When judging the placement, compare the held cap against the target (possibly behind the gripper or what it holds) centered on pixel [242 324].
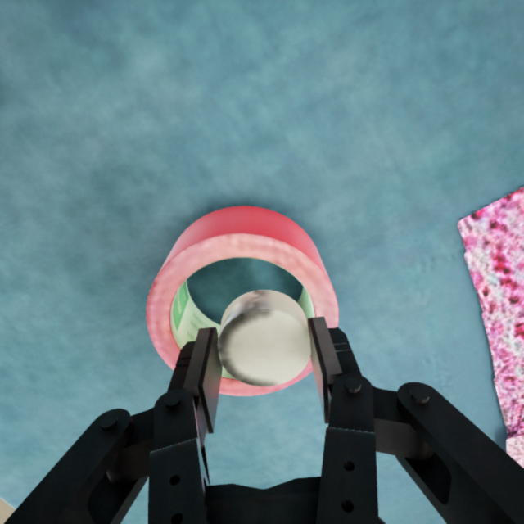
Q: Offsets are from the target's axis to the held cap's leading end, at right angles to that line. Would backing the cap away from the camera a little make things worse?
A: No
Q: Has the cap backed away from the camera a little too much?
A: No
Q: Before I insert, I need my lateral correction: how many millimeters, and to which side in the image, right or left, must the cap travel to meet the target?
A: 10.4 mm, left
